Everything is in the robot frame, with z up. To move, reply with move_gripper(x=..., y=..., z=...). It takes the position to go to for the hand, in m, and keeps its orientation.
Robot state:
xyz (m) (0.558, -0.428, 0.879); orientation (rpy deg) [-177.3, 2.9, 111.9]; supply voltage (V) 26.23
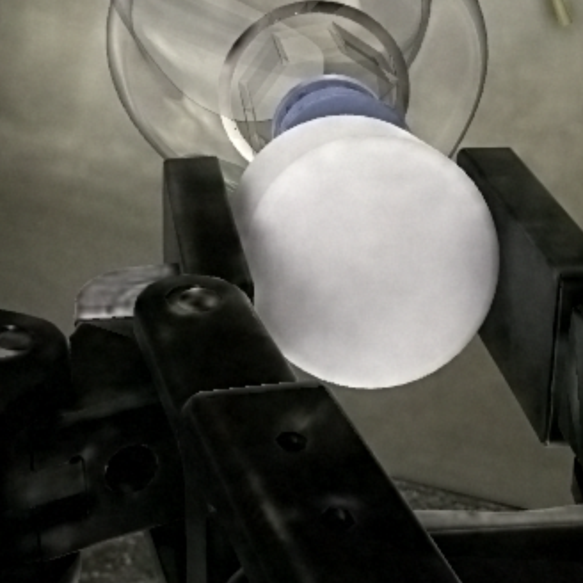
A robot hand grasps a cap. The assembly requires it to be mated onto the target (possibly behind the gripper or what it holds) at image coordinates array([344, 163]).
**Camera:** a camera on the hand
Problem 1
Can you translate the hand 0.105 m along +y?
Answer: move_gripper(x=0.558, y=-0.323, z=0.879)
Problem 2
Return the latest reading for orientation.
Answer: [-177.3, 2.9, 111.9]
